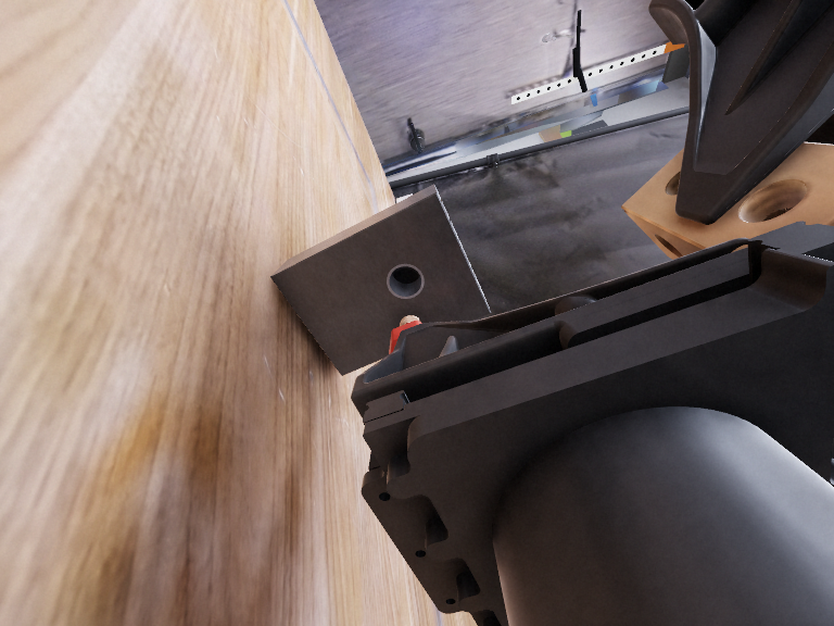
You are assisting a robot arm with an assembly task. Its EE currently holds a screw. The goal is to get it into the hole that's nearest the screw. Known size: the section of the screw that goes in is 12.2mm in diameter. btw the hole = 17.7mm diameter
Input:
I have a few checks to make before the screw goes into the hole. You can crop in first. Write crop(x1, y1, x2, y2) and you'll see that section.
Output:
crop(320, 240, 480, 400)
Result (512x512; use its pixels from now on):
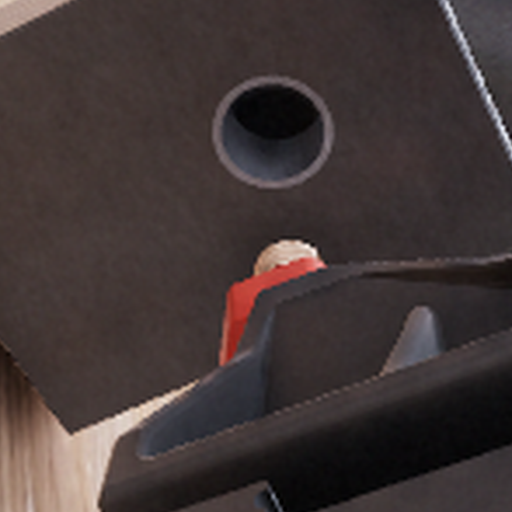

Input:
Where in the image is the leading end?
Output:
(289, 270)

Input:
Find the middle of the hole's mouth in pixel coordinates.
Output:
(272, 133)

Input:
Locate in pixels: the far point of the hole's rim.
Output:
(270, 180)

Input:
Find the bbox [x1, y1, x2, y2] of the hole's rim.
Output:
[220, 84, 324, 180]

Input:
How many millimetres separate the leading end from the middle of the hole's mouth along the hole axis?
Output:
6.9 mm

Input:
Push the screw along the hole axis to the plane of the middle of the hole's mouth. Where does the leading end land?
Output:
(289, 251)

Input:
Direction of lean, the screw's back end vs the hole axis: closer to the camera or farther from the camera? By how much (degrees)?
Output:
Hard to tell from this view: somewhere between 20° closer and 11° farther. A closer look or another angle would help.

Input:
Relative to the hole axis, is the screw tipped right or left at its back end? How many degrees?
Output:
Can't tell exactly from this view: somewhere between 9° left and 22° right. I'd look again from closer, or from another side.

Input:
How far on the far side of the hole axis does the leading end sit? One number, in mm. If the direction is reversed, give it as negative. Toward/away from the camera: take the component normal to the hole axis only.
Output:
+22.6

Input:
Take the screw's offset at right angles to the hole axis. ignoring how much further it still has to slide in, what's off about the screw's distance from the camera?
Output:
it's too far
